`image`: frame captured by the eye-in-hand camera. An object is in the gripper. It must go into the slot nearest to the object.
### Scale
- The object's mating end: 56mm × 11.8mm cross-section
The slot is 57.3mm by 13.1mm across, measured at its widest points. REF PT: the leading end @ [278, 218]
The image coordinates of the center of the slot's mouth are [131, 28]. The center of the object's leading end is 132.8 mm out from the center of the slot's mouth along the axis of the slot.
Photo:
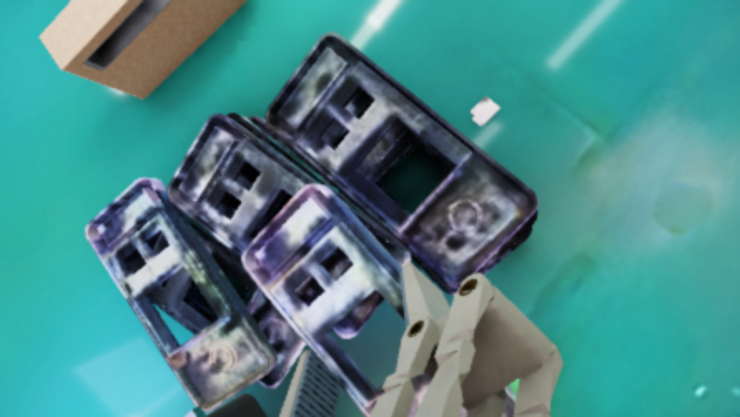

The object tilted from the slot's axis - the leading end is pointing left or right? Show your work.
Leading end at [278, 218]
50 mm back along its center line: [347, 298]
If it were straight, that would be at [338, 305]
The difference has a component of 10.8 px right
At about 2.16 px/mm, that's 10.8 / 2.16 = 5.0 mm
Its tail end leans asin(5.0 / 50) = 6° that way, so its leading end points left
Final answer: Left
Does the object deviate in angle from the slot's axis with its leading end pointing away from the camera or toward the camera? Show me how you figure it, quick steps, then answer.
If it were straight, the object would be seen about 80° from end-on
It's seen about 74° from end-on
Its tail end leans 80 - 74 = 6° toward the camera, so its leading end points away from the camera
Final answer: Away
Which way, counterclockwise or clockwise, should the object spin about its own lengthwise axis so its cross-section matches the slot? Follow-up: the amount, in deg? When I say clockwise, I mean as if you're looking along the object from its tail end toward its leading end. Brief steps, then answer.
Across its leading end, its midline runs from [246, 252] to [312, 182]
Matched to the slot, that would run from [243, 252] to [314, 182]
So it's rolled about 6° counterclockwise
Final answer: Clockwise, 6 deg
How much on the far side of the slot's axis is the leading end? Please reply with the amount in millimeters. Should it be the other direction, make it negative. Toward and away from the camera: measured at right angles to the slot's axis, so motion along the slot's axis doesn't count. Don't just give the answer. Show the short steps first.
Leading end at [278, 218], slot at [131, 28]
Gap along the axis ≈ 132.8 mm
Pushed straight in, it lands at [129, 3]
Its miss has a component of 22.3 px toward the camera
Scale that way ≈ 1.47 px/mm
Offset = 22.3 / 1.47 = 15.2 mm
Final answer: -15.2
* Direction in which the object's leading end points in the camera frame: [-0.65, -0.74, 0.17]
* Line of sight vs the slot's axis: 52 deg
